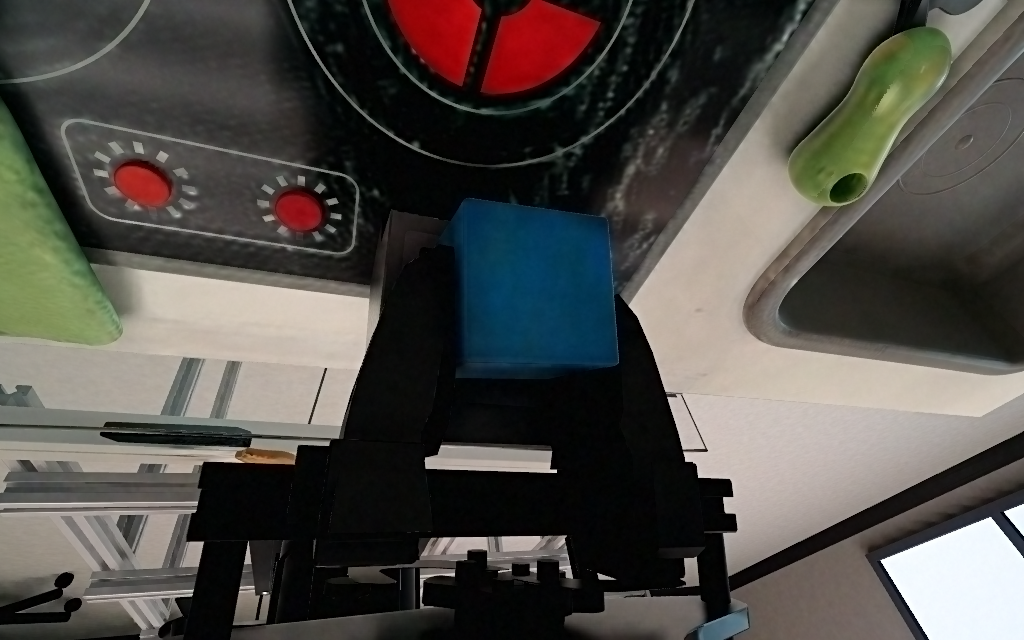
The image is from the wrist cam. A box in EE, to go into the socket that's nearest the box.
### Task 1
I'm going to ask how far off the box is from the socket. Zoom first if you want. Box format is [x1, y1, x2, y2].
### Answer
[330, 180, 620, 470]
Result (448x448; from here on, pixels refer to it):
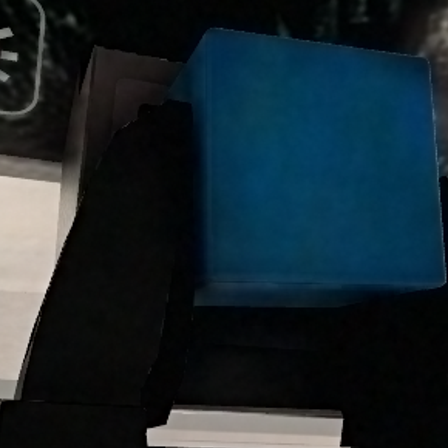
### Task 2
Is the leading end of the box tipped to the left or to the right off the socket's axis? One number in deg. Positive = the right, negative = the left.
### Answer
0
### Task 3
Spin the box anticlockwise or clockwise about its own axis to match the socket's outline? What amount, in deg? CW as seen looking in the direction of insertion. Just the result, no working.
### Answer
clockwise, 4°
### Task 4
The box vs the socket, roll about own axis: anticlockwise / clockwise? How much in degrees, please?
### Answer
anticlockwise, 4°
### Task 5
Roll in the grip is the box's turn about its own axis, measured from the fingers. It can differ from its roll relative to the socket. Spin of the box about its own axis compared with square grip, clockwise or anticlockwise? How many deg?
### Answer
anticlockwise, 5°
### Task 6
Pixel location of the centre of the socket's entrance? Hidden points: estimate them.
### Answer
(234, 217)
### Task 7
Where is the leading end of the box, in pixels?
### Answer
(249, 211)
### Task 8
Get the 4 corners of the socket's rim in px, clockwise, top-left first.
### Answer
(138, 102), (333, 136), (328, 328), (119, 312)
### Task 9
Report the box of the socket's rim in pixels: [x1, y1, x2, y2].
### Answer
[119, 102, 333, 328]
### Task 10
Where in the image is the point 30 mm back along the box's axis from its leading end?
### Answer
(330, 159)
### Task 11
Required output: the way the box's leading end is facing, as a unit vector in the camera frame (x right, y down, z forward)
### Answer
[-0.36, 0.20, 0.91]
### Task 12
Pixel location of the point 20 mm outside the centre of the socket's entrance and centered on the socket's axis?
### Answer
(280, 186)
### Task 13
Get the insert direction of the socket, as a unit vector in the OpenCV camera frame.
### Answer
[-0.36, 0.21, 0.91]
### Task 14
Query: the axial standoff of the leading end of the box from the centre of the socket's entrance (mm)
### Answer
2 mm
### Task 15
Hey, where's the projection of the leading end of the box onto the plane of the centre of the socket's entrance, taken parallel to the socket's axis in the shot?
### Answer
(244, 214)
